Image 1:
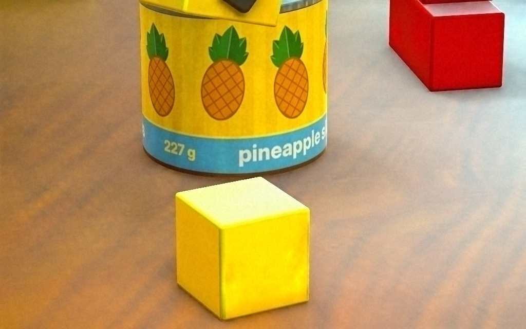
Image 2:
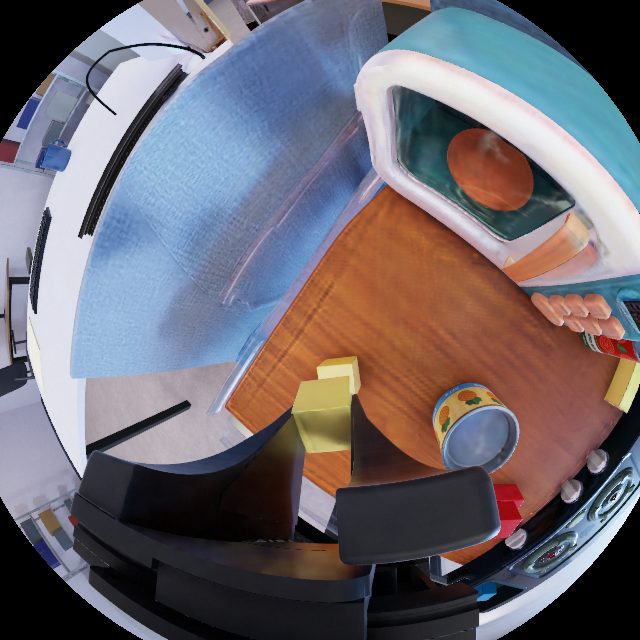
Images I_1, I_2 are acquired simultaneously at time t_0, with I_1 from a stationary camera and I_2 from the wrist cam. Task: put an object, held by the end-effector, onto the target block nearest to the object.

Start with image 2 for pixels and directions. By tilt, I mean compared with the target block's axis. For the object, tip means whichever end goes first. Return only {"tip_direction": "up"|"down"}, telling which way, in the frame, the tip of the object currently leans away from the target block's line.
{"tip_direction": "up"}

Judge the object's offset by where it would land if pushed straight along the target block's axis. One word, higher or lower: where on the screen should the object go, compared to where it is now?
lower

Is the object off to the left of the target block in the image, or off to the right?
It's off to the right.

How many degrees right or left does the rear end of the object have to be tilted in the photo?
10° left.
